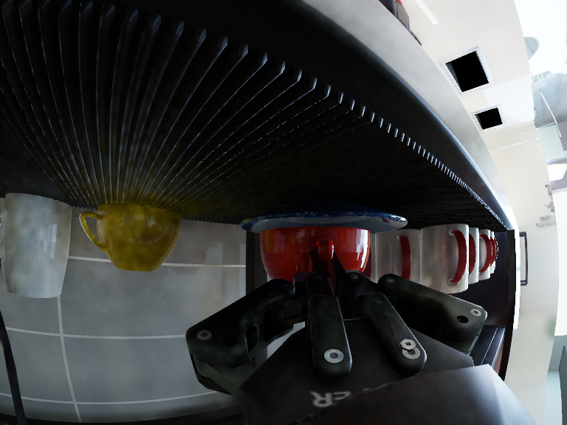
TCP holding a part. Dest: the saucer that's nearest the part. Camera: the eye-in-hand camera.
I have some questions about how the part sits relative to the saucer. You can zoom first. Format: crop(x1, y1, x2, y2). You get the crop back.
crop(150, 100, 430, 380)
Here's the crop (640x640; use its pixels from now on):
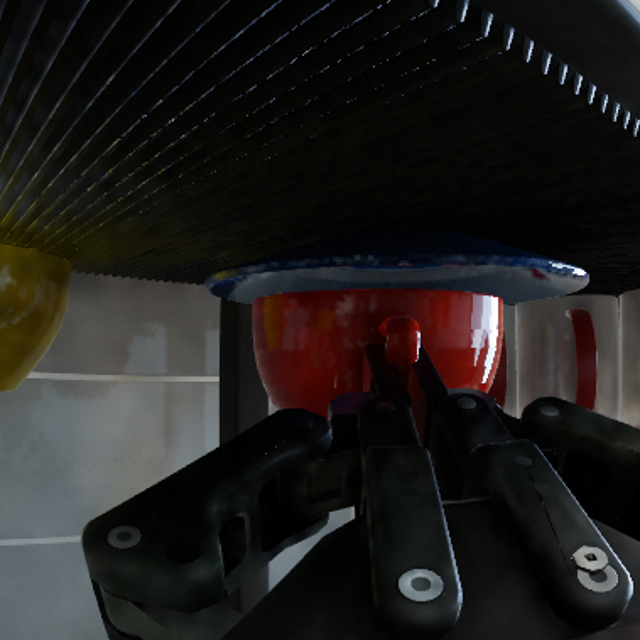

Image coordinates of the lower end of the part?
x=378, y=301

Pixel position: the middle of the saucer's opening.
x=392, y=291

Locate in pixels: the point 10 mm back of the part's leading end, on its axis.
x=377, y=328

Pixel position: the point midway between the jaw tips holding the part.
x=391, y=373

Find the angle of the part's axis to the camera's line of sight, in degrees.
85

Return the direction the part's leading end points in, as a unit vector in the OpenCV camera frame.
[0.01, -0.99, 0.17]

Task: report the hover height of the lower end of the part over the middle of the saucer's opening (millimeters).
3.4

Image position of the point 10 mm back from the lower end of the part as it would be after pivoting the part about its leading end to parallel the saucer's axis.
x=378, y=328

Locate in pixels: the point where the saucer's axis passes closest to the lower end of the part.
x=392, y=301

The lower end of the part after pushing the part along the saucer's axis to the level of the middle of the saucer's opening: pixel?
x=377, y=292

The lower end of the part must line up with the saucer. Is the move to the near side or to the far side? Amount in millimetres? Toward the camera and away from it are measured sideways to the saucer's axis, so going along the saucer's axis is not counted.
Hard to tell from this view: probably between 12.0 mm to the near side and 12.0 mm to the far side. I'd look again from closer, or from another side.

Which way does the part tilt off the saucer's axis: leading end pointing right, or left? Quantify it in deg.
1 deg right

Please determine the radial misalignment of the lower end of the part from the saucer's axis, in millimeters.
5.6
